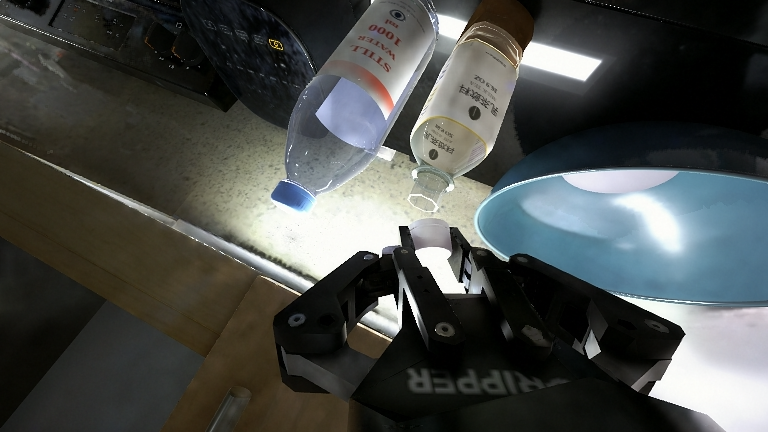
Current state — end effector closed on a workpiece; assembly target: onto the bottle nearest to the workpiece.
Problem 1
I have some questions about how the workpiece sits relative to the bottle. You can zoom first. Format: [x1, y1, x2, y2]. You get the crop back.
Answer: [380, 190, 480, 290]
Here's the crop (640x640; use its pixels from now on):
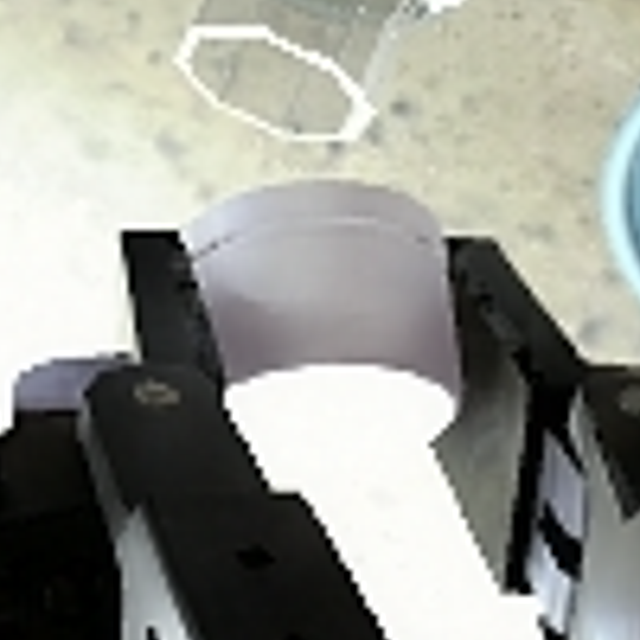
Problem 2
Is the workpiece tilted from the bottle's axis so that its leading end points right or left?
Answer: Left
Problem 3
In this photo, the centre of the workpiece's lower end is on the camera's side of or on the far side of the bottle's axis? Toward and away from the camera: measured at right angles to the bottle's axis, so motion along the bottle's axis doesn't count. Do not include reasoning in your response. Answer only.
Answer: Far side
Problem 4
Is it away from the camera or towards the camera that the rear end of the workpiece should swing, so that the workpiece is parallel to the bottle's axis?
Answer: Away
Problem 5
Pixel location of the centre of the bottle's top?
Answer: (271, 86)
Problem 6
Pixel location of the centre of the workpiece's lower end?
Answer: (306, 249)
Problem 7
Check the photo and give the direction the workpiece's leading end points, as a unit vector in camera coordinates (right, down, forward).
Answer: [0.01, -0.84, 0.54]
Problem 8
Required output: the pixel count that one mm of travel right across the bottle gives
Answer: 9.0
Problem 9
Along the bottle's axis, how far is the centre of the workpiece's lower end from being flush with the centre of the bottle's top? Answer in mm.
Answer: 16 mm
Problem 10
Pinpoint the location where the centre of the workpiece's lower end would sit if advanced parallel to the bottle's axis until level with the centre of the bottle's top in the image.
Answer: (354, 129)
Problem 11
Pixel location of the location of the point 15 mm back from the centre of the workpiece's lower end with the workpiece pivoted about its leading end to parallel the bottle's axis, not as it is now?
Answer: (256, 372)
